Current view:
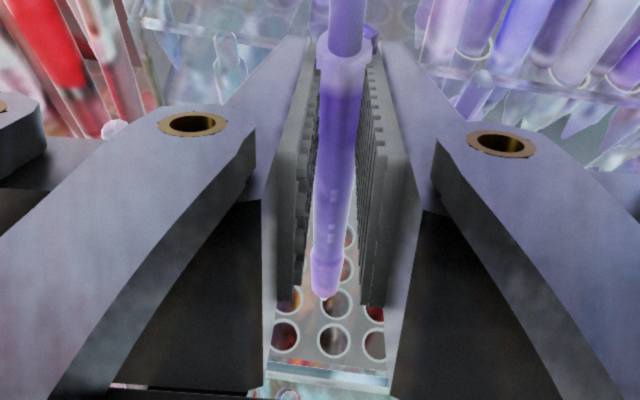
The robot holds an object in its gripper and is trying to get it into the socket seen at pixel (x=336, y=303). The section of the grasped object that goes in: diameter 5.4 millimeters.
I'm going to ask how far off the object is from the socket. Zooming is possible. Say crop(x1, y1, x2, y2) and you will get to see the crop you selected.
crop(280, 240, 390, 350)
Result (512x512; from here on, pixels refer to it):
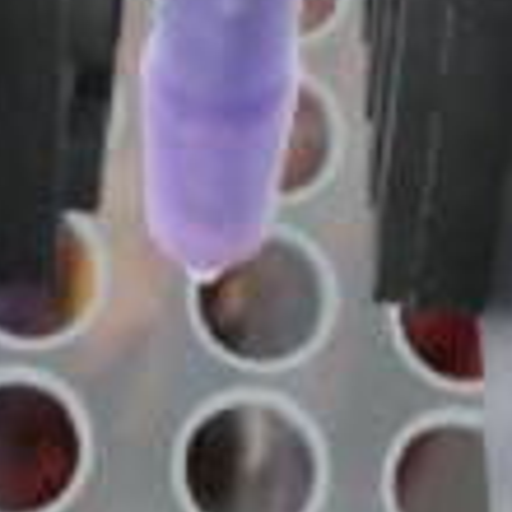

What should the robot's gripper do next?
Tilt the object's upper end 4° to the right and 7° toward the bottom of the picture, pivoting on its leading end. Move the object 5.6 mm to the right. Then guide it straight in.

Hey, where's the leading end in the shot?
(204, 275)

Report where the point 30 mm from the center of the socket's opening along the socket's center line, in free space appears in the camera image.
(311, 216)

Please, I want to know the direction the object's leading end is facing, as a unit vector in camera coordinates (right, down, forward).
[-0.02, 0.51, 0.86]

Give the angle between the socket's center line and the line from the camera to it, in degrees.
14°

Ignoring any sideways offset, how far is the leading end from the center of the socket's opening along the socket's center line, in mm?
Unclear from nearly end-on: roughly 1 to 23 mm. A side view would help.

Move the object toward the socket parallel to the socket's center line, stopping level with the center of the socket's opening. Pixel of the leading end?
(199, 285)
